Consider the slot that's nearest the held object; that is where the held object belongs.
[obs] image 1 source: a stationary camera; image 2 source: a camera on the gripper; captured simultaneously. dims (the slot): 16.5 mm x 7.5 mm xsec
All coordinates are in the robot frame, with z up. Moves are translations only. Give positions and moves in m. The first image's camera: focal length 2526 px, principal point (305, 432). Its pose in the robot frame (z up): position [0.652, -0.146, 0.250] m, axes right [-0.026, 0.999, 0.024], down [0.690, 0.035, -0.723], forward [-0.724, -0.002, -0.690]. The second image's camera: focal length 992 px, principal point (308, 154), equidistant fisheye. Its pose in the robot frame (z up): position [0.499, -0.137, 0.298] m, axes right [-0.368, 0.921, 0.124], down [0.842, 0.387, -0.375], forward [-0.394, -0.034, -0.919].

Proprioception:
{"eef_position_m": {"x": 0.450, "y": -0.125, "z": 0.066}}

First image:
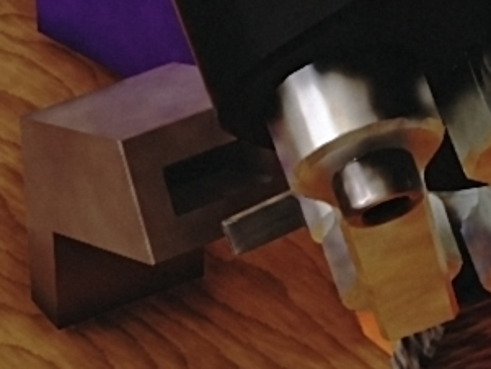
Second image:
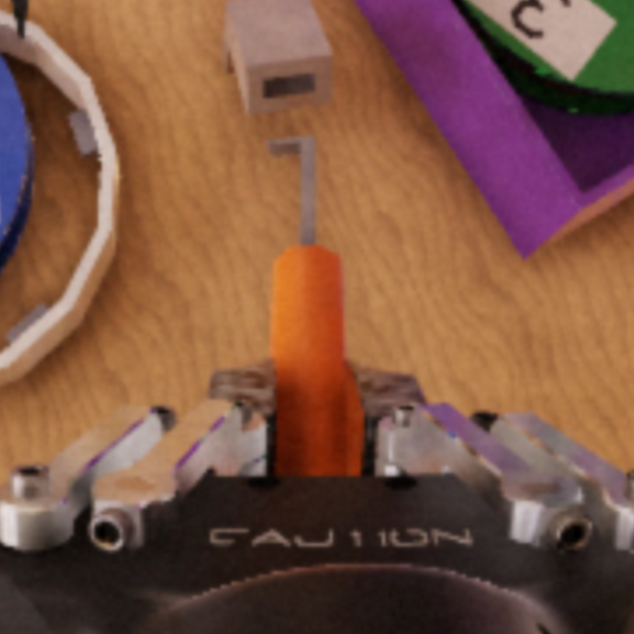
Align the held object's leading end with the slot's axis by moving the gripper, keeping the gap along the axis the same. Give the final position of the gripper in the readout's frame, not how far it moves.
{"x": 0.447, "y": -0.121, "z": 0.067}
